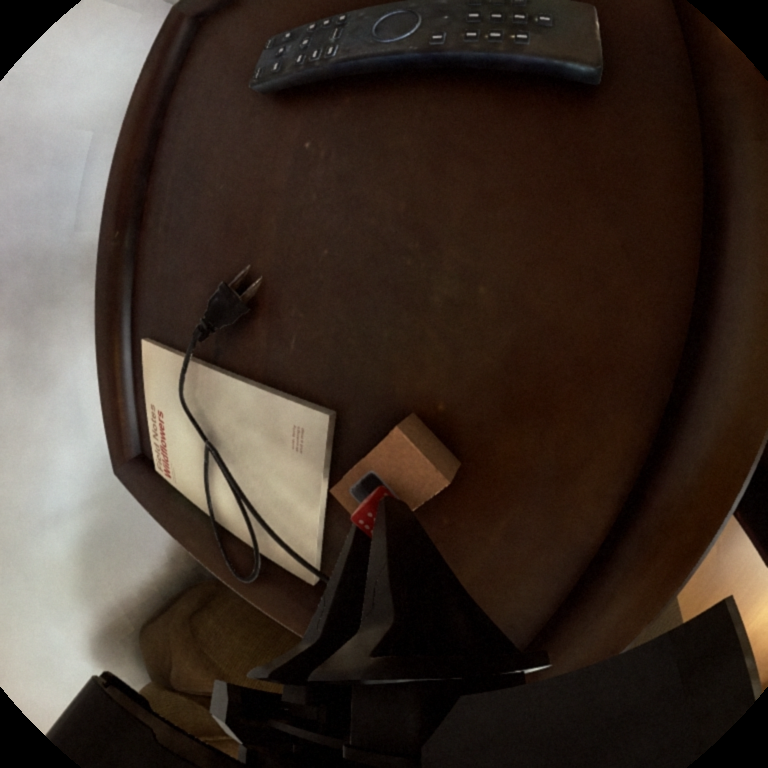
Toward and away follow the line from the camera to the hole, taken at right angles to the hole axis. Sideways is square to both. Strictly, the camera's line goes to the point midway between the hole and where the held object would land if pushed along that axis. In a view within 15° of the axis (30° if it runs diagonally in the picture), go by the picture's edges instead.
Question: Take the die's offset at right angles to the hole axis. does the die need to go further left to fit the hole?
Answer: yes
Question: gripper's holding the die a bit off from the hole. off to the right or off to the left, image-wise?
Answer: to the right
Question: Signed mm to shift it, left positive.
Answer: 5.5 mm
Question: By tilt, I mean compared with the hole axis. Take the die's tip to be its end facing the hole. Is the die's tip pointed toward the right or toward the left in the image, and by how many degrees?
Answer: Toward the left, 4.6°
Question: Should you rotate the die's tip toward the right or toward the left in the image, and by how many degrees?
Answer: Toward the right, 4.6°
